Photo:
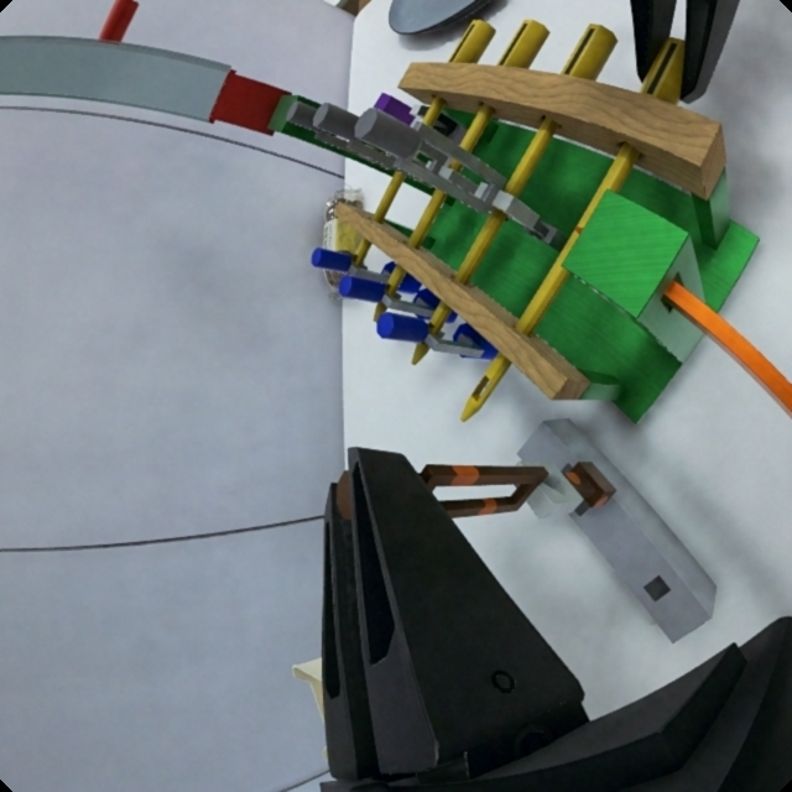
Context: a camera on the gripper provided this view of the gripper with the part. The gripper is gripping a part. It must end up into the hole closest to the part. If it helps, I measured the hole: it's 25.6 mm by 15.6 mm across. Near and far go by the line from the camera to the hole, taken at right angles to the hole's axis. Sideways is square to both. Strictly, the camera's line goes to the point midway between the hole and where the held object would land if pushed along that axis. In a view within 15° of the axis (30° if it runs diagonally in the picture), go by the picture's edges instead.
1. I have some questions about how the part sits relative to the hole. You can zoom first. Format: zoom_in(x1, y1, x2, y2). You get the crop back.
zoom_in(500, 380, 720, 600)
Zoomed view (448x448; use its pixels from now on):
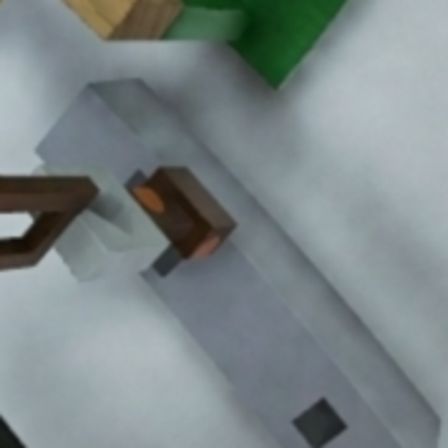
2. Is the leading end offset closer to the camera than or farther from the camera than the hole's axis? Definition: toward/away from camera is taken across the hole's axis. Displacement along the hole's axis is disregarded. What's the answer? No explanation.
Closer
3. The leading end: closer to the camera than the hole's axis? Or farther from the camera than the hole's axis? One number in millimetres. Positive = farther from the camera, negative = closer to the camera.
-17
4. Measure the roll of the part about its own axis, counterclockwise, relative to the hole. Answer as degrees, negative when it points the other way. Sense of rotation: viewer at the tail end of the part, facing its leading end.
3
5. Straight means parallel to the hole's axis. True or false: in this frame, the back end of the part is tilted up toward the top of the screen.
True
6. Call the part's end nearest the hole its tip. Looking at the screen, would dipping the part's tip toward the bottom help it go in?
No
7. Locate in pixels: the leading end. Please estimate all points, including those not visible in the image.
(199, 210)
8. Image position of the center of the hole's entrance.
(151, 223)
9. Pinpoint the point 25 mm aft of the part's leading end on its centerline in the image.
(151, 215)
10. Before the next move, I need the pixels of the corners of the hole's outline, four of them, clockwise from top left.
(139, 168), (203, 239), (162, 279), (102, 208)
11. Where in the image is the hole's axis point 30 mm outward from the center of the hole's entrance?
(103, 249)
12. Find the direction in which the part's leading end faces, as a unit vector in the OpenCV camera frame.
[0.82, 0.14, 0.56]
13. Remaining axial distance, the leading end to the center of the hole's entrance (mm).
10 mm
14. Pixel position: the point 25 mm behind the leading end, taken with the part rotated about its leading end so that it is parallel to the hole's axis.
(163, 232)
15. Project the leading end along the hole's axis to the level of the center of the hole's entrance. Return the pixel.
(211, 202)
